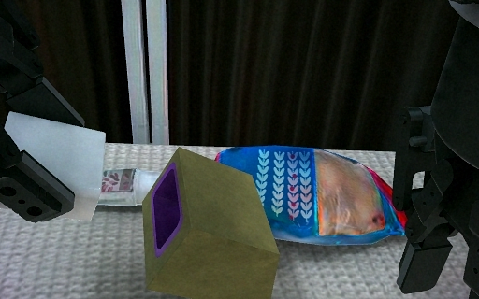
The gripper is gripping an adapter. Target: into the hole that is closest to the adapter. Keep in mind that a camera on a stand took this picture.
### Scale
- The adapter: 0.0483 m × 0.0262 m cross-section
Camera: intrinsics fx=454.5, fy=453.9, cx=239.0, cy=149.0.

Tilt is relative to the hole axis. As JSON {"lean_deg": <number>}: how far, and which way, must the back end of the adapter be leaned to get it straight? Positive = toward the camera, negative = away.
{"lean_deg": 5}
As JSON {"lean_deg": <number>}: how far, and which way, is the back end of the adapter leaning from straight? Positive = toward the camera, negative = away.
{"lean_deg": -5}
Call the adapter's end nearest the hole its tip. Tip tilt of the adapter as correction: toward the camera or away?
As correction, the tip should be tilted 5° away from the camera.
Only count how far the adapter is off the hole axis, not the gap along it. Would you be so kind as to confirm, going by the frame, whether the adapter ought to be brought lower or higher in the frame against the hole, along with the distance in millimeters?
Lower, 5.5 mm
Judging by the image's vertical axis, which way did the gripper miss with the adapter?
Up
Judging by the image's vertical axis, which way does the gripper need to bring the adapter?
Down
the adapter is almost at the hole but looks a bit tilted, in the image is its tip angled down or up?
its tip is angled up.
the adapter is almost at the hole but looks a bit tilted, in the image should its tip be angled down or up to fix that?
its tip should be angled down.
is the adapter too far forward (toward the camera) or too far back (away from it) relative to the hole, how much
too far forward, 15.4 mm
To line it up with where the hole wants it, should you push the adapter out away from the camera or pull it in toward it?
Push out
